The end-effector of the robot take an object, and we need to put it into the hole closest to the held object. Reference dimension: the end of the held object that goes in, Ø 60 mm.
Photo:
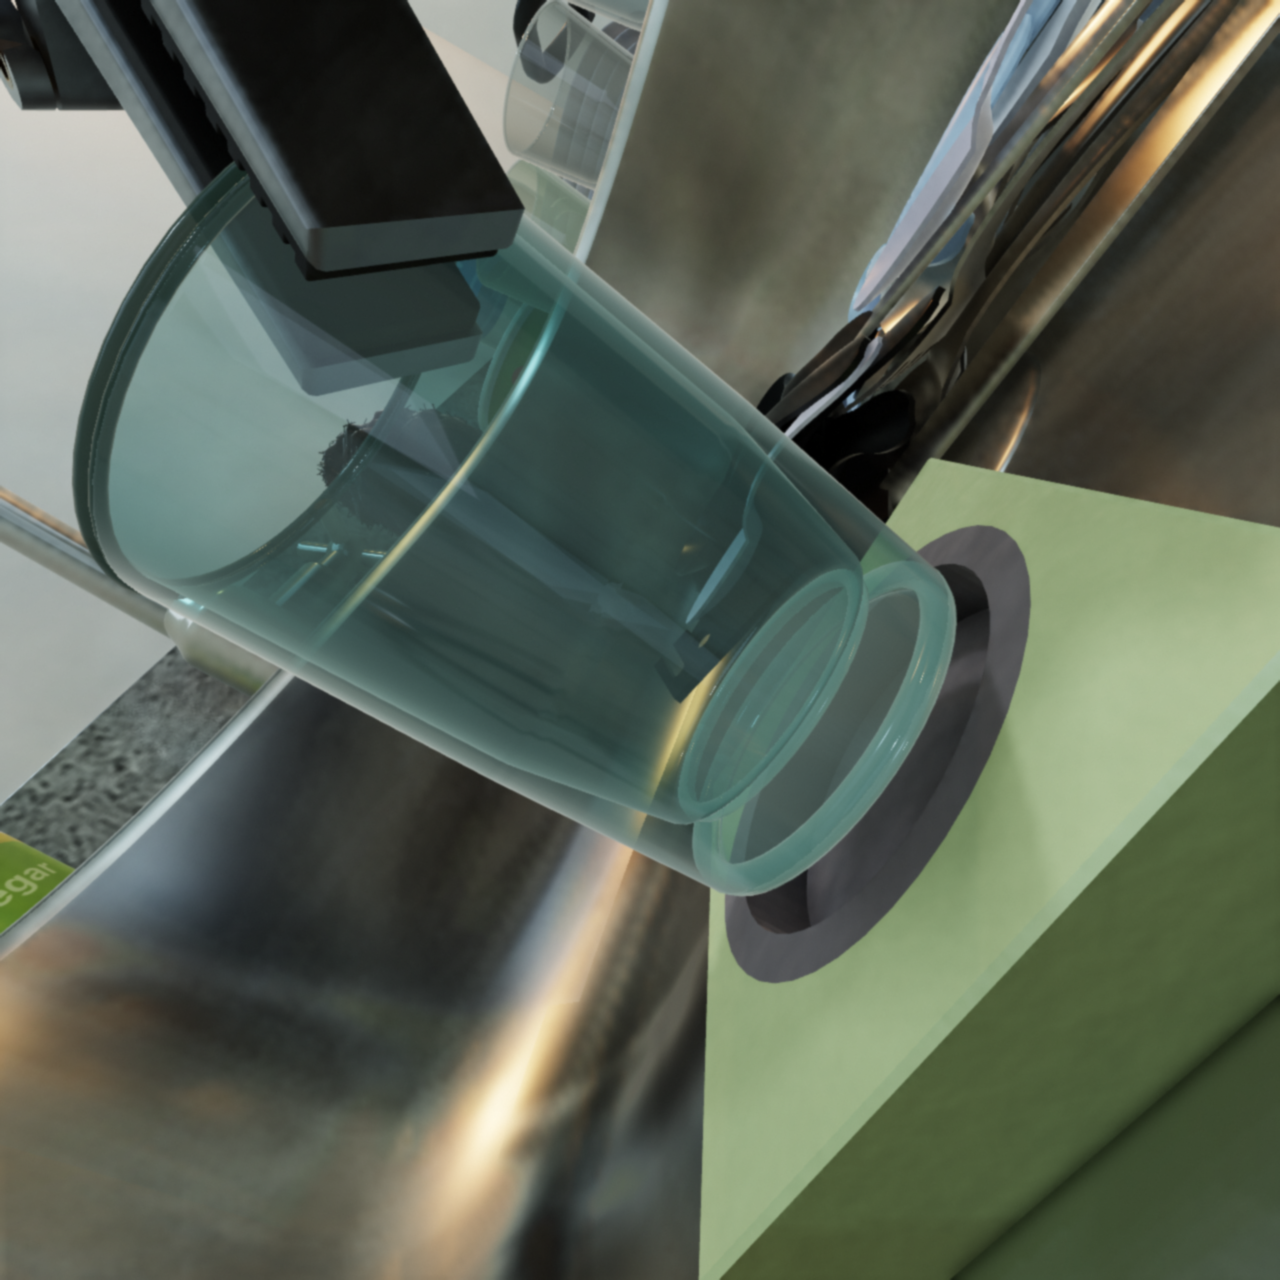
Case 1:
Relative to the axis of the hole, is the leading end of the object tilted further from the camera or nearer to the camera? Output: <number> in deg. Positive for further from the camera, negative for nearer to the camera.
+4

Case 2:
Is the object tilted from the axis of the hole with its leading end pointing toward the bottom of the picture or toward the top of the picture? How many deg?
Down, 5°
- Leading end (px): [819, 728]
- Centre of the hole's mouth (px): [846, 739]
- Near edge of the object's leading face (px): [904, 776]
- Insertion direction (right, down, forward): [0.88, 0.48, 0.05]
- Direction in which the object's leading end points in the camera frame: [0.83, 0.55, 0.11]
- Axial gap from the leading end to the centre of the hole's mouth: 5 mm
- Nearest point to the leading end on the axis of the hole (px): [821, 725]
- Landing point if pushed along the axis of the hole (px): [844, 741]
